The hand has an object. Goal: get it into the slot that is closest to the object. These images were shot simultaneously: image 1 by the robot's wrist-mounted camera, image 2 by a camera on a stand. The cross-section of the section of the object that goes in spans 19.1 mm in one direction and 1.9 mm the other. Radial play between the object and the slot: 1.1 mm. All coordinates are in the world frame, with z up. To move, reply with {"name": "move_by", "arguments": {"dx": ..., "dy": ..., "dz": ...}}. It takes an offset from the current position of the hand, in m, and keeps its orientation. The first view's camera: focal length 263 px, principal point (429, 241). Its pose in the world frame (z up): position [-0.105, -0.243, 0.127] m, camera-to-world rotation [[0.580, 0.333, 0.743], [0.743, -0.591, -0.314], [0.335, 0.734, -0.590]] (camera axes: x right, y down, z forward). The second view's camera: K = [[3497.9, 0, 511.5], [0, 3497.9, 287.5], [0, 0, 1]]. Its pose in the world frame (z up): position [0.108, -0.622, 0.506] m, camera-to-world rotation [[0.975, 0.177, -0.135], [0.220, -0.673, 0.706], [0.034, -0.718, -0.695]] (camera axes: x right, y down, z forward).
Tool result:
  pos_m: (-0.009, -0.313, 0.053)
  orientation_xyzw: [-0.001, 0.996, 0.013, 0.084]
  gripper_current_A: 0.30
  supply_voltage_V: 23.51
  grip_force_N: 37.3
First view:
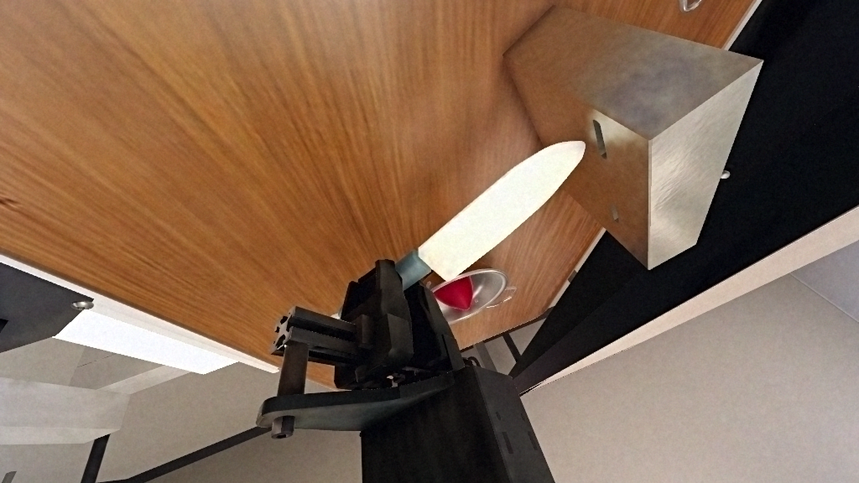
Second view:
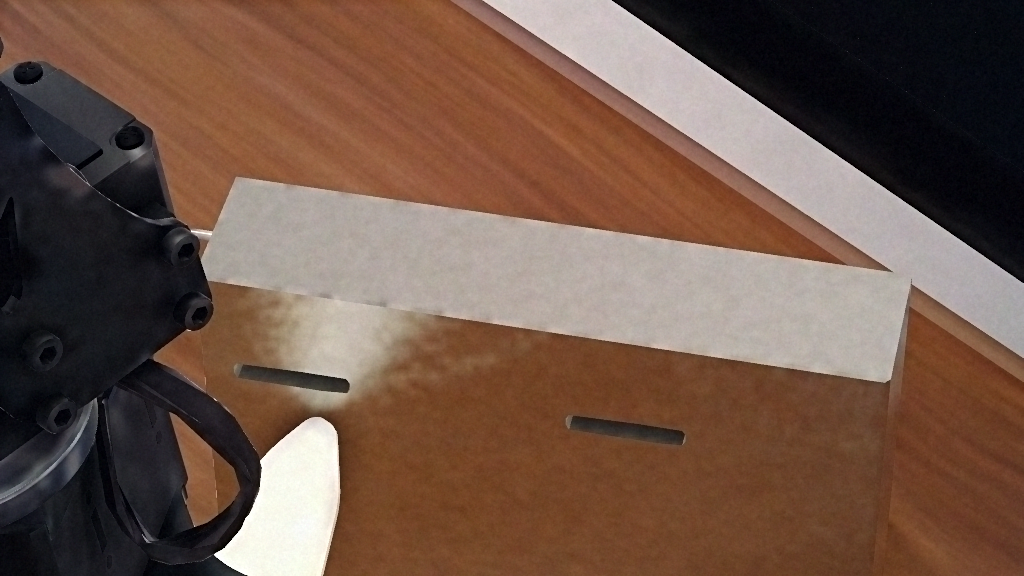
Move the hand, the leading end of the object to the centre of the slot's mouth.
{"name": "move_by", "arguments": {"dx": -0.005, "dy": 0.002, "dz": 0.007}}
